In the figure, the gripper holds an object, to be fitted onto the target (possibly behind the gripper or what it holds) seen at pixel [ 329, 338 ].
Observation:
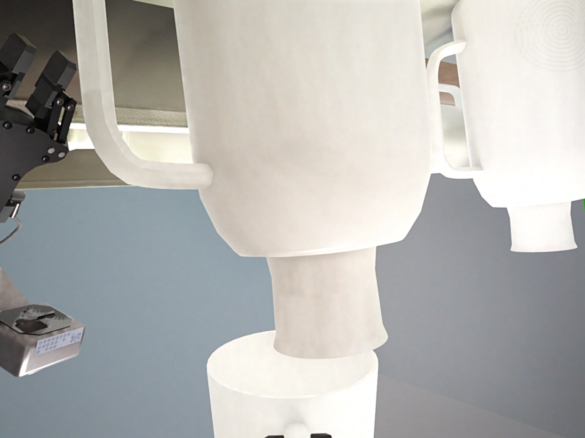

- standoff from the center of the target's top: 7.4 mm
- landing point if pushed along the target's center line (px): x=291, y=343
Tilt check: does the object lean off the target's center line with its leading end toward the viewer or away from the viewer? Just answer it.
toward
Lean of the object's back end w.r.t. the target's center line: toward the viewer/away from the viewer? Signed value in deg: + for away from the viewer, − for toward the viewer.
3
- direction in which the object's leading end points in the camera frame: [-0.02, -1.00, -0.05]
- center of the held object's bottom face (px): x=292, y=356
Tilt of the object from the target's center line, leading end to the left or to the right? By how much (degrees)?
5° right
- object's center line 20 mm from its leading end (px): x=293, y=392
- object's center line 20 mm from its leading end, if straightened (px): x=296, y=393
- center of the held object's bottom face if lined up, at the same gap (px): x=331, y=352
